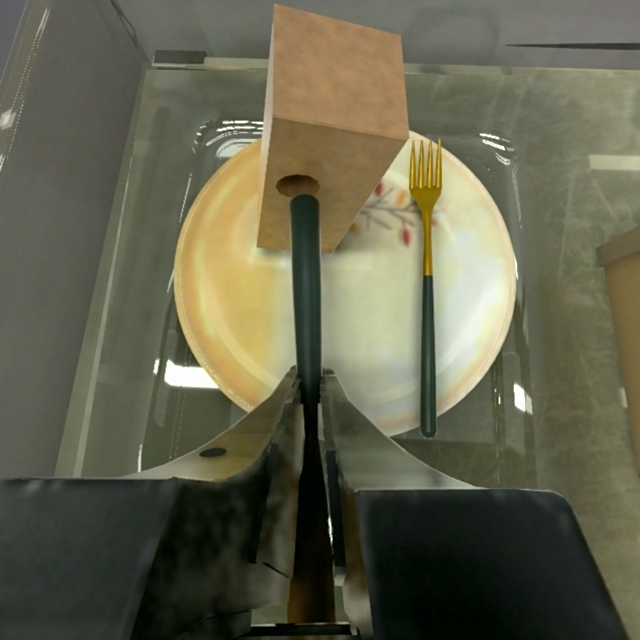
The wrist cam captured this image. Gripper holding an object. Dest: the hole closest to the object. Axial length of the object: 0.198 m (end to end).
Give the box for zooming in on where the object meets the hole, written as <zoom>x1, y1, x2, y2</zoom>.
<zoom>250, 130, 390, 270</zoom>
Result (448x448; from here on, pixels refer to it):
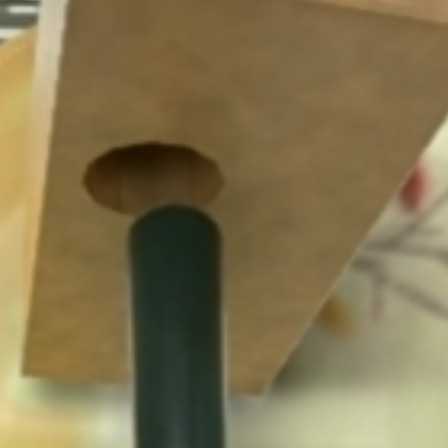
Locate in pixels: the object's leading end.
(173, 214)
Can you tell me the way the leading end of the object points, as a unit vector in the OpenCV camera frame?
[-0.04, -0.97, 0.24]
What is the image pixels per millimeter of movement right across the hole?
7.5
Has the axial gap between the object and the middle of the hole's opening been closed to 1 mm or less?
yes
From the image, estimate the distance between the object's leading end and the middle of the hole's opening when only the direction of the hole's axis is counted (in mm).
0.8 mm
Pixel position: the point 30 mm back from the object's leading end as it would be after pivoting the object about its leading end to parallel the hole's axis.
(175, 416)
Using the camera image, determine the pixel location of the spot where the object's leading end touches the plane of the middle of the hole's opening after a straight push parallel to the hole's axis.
(173, 208)
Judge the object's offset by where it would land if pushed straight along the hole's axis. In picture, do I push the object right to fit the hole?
No
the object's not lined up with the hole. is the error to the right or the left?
to the right
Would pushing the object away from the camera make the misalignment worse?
Yes
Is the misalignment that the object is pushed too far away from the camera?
Yes
